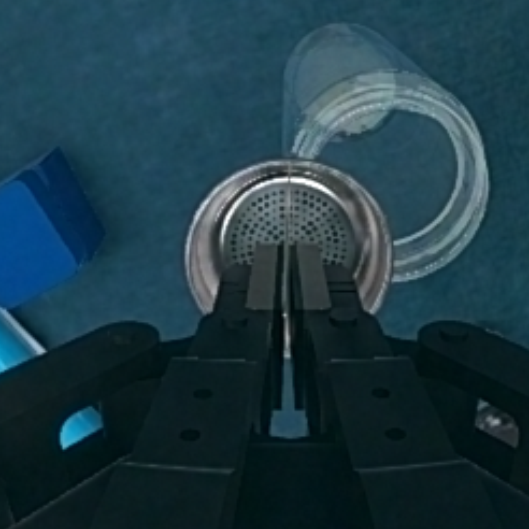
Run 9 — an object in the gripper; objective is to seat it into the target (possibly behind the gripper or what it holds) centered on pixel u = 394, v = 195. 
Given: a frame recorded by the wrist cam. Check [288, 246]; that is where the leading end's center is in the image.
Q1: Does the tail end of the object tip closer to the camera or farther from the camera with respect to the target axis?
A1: Closer

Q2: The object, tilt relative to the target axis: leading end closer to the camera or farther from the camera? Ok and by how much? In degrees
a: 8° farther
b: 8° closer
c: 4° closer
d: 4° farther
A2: a

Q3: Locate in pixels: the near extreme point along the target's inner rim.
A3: [376, 112]

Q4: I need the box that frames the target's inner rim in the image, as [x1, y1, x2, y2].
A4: [307, 110, 478, 274]

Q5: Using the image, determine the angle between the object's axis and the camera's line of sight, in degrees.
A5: 16

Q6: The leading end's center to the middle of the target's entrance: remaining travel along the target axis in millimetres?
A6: 24.0 mm

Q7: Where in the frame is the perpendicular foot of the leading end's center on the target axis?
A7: [409, 226]

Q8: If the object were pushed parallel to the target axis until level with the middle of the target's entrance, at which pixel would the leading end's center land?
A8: [287, 213]

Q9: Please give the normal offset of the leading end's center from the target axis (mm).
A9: 32.5
